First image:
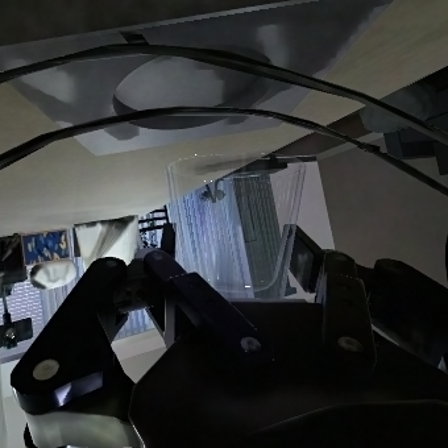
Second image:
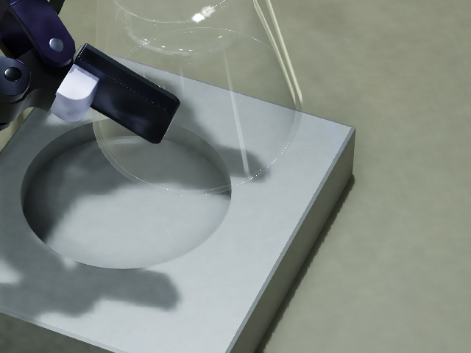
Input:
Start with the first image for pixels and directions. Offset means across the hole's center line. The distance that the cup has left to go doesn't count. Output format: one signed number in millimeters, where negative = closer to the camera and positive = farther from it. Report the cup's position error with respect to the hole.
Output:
24.0
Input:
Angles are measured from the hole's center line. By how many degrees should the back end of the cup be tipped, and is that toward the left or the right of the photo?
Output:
11°, toward the right.
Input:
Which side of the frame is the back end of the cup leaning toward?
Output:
Left
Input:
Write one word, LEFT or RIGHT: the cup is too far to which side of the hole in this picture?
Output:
RIGHT
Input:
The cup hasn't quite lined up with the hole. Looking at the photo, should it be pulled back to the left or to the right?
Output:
It should be pulled back to the left.
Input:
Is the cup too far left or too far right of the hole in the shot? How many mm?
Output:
Right, 13.7 mm
